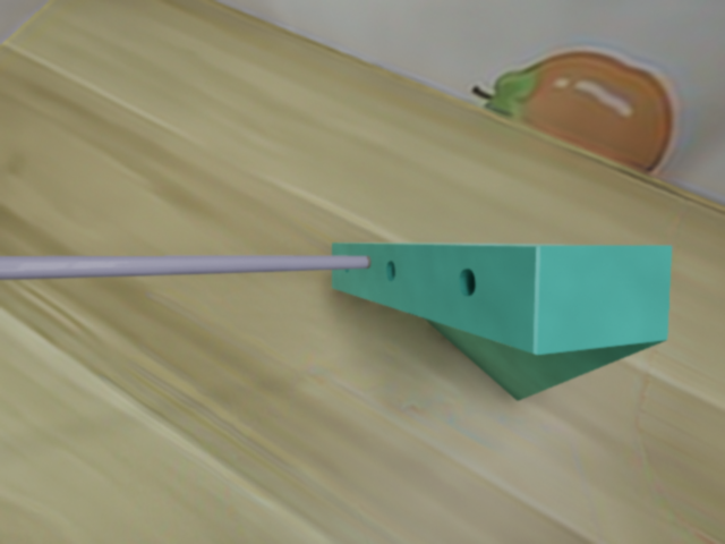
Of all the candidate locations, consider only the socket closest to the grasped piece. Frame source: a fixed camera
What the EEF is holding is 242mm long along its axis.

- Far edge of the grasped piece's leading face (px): (366, 262)
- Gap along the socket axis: 0.77 cm

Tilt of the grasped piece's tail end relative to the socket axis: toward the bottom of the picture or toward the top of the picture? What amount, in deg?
0.0°
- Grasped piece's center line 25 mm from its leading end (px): (290, 263)
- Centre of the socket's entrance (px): (390, 271)

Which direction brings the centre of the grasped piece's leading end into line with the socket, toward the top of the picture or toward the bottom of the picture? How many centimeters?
0.30 cm down

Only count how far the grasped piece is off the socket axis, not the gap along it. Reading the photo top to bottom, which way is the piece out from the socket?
Toward the top

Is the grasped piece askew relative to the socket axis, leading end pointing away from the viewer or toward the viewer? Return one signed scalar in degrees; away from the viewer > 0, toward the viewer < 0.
0.4
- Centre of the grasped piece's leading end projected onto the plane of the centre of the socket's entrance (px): (391, 261)
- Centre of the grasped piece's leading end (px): (369, 262)
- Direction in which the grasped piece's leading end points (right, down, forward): [0.93, -0.02, 0.37]
